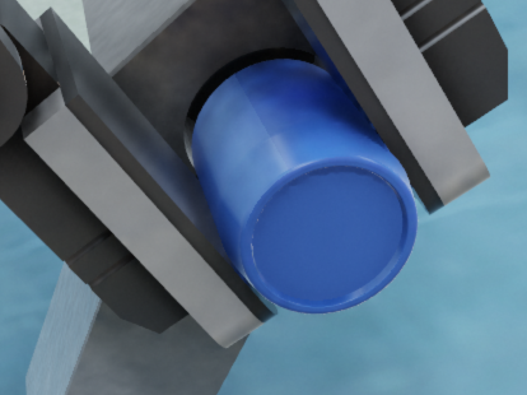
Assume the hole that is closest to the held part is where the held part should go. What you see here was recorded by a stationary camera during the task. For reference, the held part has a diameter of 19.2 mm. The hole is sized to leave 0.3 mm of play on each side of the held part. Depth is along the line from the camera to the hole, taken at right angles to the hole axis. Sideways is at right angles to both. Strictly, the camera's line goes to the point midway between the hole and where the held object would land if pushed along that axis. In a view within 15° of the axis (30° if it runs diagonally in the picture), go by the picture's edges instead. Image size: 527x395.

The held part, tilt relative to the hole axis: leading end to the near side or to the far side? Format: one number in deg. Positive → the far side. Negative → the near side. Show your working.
If it were straight, the held part would be seen about 32° from end-on
It's seen about 23° from end-on
Its rear end leans 32 - 23 = 9° to the near side, so its leading end points to the far side
=> 9
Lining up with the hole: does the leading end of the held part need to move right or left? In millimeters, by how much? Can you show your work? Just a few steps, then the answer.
Leading end at (271, 138), hole at (265, 125)
Gap along the axis ≈ 4.0 mm
Pushed straight in, it lands at (265, 122)
Its miss has a component of 1.1 px right
Scale that way ≈ 8.63 px/mm
Offset = 1.1 / 8.63 = 0.1 mm
=> 0.1 mm left
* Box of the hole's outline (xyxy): [184, 47, 348, 195]
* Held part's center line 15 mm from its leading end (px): (298, 185)
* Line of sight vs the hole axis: 31 deg
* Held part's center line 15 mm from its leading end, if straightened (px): (299, 205)
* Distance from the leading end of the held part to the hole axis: 0.3 mm
